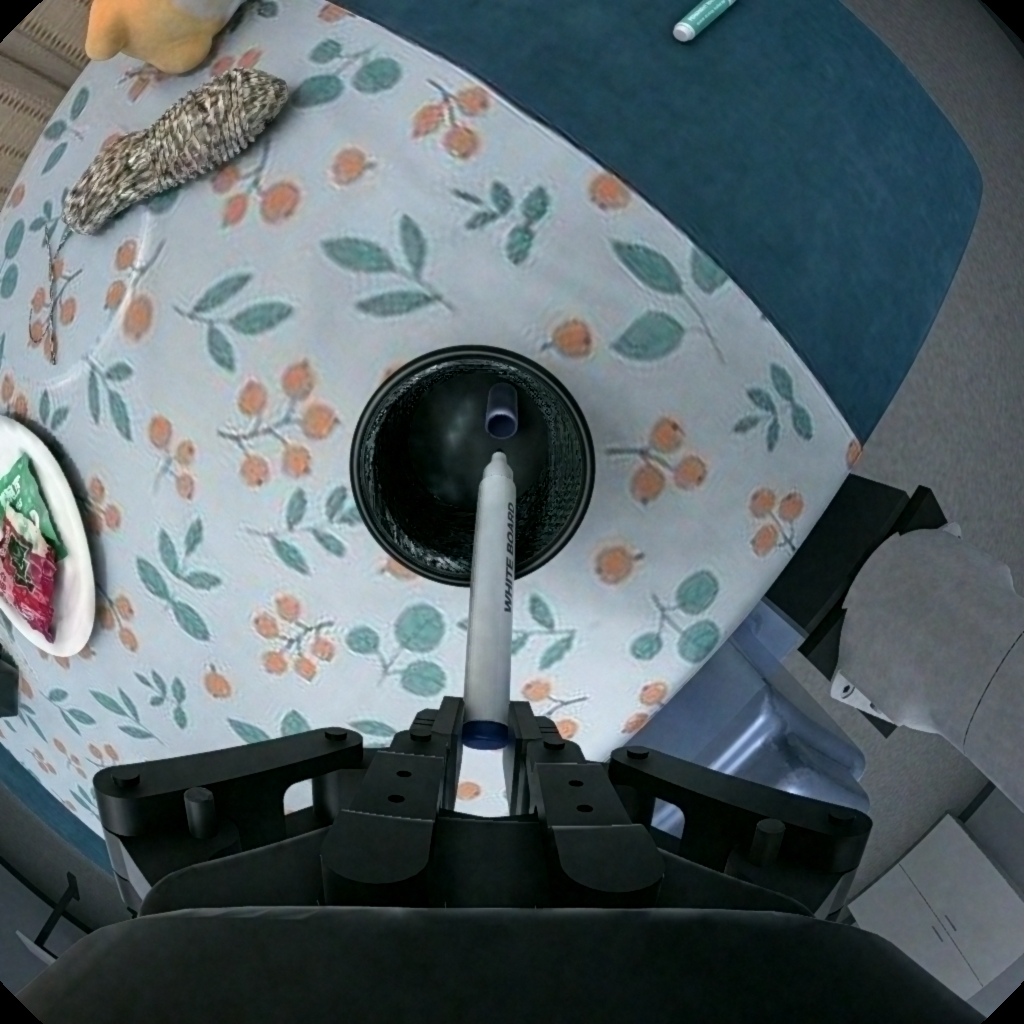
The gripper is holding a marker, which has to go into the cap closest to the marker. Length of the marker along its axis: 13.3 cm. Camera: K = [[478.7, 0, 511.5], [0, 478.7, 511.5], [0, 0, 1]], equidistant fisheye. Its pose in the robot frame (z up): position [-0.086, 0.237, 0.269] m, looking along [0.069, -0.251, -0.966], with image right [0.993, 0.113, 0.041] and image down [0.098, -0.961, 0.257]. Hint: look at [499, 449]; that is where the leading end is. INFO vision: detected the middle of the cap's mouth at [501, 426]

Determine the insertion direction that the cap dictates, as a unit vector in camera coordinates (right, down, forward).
[0.01, -0.73, 0.69]

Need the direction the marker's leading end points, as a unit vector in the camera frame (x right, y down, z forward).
[0.02, -0.72, 0.69]

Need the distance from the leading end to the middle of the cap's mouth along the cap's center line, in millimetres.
20.0 mm

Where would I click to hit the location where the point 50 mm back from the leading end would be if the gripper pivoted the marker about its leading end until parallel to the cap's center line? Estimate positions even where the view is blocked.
[495, 532]

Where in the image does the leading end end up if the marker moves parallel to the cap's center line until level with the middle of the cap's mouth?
[500, 423]

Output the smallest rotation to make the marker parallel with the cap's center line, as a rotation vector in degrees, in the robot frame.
[0, 0, 0]

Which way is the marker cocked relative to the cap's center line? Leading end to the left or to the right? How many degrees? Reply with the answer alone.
0°

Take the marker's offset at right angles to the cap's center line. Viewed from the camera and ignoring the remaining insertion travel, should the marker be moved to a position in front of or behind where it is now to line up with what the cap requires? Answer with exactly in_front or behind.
behind

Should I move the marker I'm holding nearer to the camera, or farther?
I should move it farther.

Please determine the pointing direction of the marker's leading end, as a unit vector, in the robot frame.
[-0.01, 0.52, -0.85]
